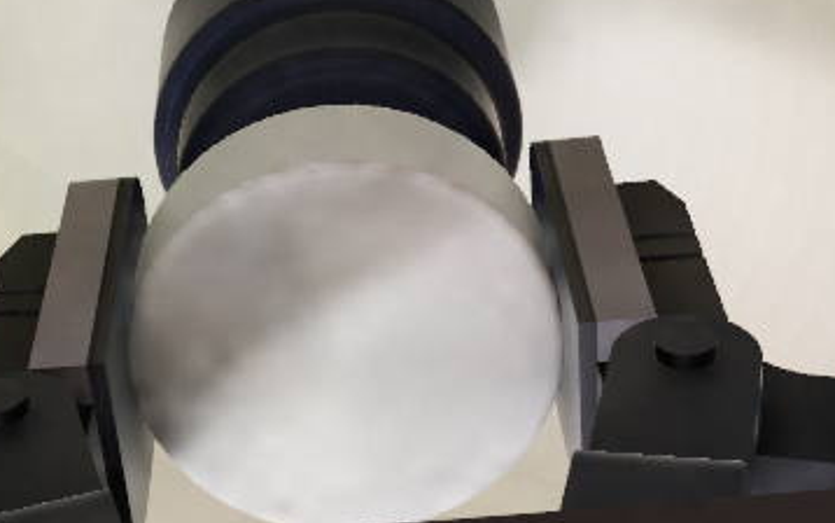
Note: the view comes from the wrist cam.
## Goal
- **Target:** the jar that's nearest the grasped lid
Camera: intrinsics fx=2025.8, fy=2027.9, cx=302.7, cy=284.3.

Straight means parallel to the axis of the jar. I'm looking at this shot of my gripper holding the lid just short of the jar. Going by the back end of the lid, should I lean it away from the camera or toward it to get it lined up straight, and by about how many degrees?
Away from the camera, 4.6°

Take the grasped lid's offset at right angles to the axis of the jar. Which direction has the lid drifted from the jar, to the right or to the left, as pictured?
It has drifted to the left.

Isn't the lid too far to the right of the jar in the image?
No
